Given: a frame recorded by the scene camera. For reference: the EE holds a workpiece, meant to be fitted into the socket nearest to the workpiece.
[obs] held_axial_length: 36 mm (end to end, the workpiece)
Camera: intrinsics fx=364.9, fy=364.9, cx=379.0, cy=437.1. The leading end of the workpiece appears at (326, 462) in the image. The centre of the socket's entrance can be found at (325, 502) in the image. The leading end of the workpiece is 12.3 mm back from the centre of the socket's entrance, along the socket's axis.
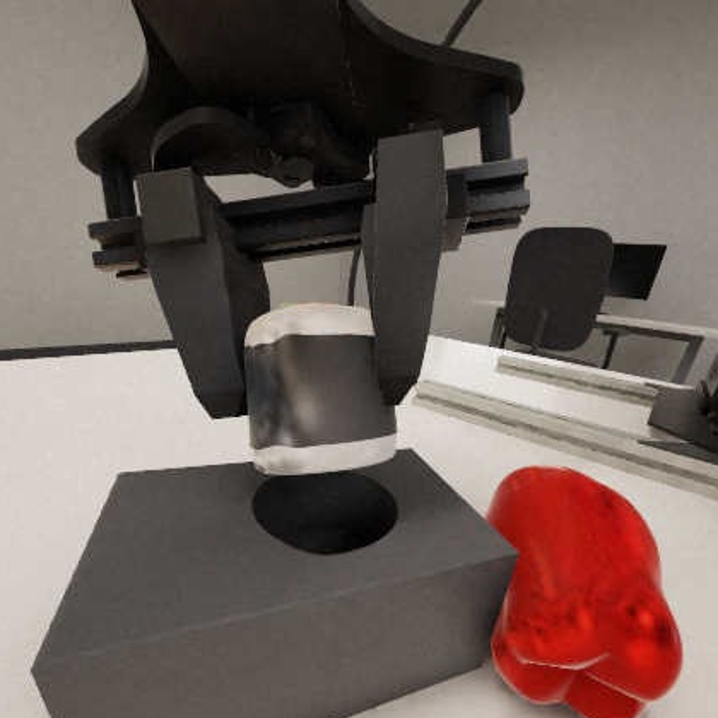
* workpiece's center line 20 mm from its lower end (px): (317, 380)
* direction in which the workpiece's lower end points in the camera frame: [0.10, 0.99, 0.09]
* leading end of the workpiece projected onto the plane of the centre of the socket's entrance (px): (324, 504)
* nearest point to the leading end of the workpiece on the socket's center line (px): (327, 461)
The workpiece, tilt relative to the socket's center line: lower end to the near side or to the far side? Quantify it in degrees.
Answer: 20.2° to the near side
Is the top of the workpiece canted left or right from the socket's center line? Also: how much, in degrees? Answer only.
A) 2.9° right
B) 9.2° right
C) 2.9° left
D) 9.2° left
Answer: D
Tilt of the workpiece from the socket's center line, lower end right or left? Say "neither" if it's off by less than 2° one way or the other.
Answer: right
